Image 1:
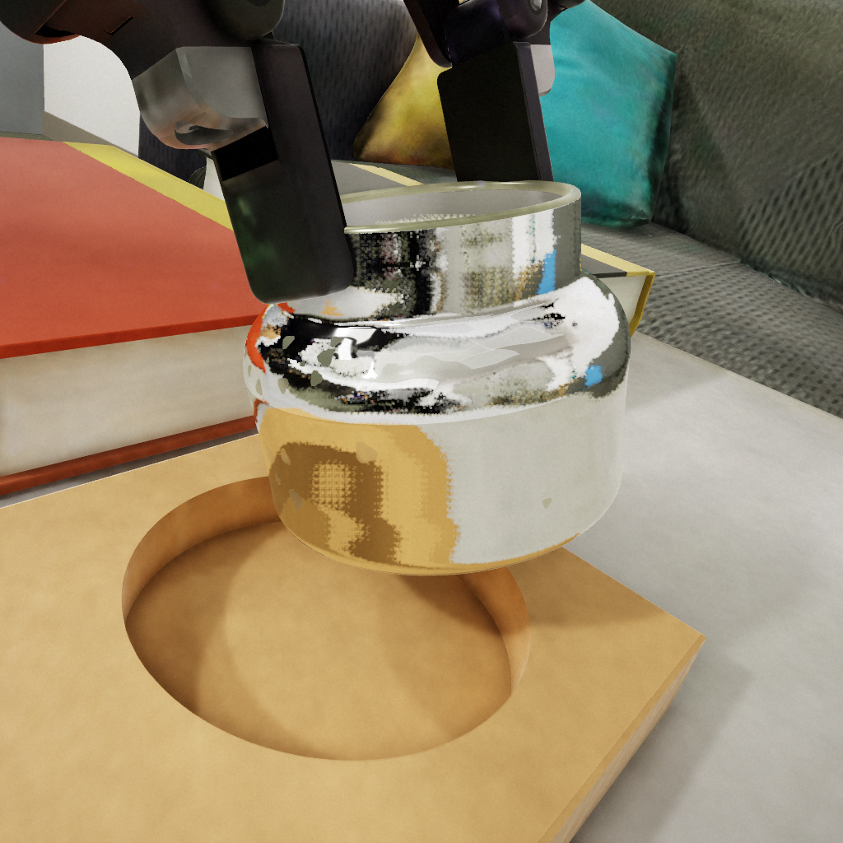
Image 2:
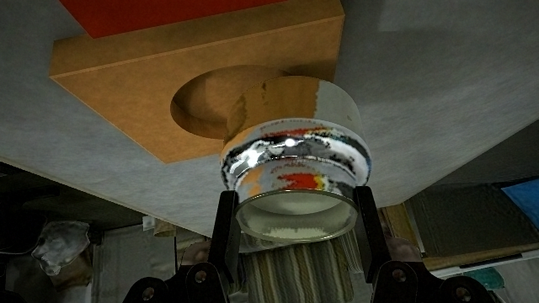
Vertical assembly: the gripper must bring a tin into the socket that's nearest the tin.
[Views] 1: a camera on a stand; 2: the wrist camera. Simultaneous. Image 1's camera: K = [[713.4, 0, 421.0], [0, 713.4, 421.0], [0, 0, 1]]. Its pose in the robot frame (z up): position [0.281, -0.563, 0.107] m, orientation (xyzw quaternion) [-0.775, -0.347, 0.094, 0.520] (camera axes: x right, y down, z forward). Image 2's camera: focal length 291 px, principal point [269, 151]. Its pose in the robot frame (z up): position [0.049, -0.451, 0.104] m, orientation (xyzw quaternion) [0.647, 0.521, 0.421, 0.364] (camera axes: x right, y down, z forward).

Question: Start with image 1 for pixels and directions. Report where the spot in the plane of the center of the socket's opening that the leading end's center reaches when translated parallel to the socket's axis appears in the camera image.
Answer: [430, 538]
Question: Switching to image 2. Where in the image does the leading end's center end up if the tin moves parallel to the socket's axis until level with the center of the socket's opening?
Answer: [287, 101]
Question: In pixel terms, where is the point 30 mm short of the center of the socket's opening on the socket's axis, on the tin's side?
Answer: [247, 153]
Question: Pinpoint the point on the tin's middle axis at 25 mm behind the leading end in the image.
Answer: [293, 157]
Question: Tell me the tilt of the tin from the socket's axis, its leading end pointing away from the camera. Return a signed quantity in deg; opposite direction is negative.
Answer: 15
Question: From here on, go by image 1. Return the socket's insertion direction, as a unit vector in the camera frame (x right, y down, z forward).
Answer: [-0.21, 0.87, 0.44]
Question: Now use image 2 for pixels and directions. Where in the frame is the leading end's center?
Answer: [292, 124]
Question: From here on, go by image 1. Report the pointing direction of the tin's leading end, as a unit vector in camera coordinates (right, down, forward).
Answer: [0.09, 0.91, 0.40]
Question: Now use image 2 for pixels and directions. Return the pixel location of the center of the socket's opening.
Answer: [240, 109]
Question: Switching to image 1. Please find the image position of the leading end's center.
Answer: [446, 480]
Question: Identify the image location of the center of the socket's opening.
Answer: [337, 583]
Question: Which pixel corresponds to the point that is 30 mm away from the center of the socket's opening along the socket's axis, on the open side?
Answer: [362, 463]
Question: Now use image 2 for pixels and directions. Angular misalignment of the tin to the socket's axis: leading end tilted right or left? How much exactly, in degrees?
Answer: 9° right
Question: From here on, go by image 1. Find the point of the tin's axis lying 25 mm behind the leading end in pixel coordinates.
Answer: [437, 379]
